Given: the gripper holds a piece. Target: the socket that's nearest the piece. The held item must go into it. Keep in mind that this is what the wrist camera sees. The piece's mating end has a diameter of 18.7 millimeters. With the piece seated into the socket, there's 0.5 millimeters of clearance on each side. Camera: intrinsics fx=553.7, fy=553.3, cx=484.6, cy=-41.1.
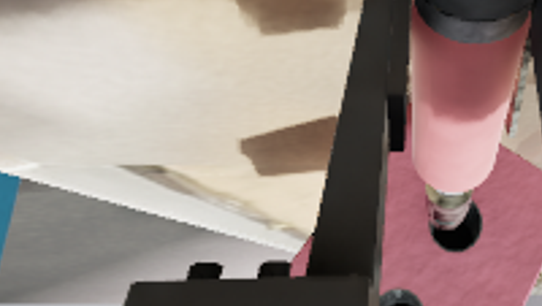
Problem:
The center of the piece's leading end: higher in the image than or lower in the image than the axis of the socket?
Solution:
higher
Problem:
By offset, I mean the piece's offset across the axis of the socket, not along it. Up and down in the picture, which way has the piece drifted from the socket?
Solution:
Up
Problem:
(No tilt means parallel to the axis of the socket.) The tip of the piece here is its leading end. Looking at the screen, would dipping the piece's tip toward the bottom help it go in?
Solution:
No
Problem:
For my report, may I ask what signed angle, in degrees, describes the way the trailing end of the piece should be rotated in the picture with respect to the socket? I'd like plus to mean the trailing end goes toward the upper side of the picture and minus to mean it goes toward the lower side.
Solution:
-7.4°
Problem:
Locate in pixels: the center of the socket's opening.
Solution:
(456, 222)
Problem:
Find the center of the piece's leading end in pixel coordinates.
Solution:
(446, 210)
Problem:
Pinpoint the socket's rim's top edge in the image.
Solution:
(456, 196)
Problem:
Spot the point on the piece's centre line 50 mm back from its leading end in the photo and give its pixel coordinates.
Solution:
(453, 150)
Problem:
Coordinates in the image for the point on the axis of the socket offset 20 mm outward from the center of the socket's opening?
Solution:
(458, 210)
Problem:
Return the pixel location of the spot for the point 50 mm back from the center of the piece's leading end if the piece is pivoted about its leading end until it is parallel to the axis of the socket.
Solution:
(452, 170)
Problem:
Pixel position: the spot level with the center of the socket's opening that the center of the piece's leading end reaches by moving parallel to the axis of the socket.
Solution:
(445, 216)
